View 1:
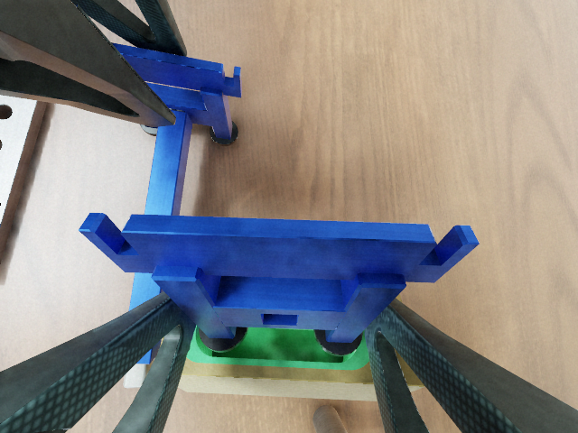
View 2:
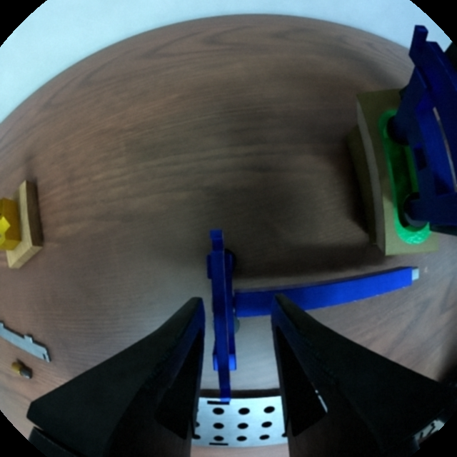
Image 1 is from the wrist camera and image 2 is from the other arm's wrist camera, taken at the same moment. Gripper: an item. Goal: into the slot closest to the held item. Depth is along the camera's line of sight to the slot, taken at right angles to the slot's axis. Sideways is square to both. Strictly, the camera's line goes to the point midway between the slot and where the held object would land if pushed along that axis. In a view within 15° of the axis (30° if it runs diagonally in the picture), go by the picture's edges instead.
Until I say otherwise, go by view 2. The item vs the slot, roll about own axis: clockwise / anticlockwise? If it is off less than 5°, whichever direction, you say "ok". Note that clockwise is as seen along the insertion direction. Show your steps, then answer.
Across its leading end, its midline runs from [395, 117] to [417, 227]
Matched to the slot, that would run from [396, 117] to [416, 227]
So it's rolled about 1° anticlockwise
So: ok

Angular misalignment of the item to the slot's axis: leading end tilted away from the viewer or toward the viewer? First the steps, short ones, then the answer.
If it were straight, the item would be seen about 20° from end-on
It's seen about 23° from end-on
Its rear end leans 23 - 20 = 3° away from the viewer, so its leading end points toward the viewer
So: toward

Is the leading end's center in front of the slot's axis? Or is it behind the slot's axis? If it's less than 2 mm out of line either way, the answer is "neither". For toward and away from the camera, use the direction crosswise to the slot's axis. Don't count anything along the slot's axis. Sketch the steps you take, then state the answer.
View 2: leading end at [410, 169], slot at [409, 173]
View 1: leading end at [280, 328], slot at [277, 330]
Let g be the gap along the axis, d the offset away from view 2's camera, and s the offset downward in view 2
s ≈ -1.6 mm
In view 2 it looks 2.2 mm out along the axis: 0.33 g + 0.94 d + 0.01 s = 2.2
In view 1 it looks 0.9 mm out along the axis: 0.3 g - 0.89 d - 0.34 s = 0.9
Solving: g = 4.0 mm, d = 1.0 mm
So: neither

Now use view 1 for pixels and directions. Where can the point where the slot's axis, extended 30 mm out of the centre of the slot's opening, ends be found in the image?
[276, 305]

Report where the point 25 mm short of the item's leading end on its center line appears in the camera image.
[280, 310]

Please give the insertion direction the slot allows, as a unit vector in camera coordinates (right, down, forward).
[-0.02, 0.67, 0.75]

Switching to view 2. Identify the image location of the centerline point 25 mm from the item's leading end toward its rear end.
[423, 160]

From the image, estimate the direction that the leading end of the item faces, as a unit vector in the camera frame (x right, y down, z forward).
[0.53, -0.07, 0.85]

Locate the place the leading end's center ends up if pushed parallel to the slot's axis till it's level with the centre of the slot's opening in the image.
[408, 170]

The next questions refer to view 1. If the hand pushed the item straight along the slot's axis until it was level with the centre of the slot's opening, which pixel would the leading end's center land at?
[280, 330]

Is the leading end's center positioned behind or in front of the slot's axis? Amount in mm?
0.3 mm in front
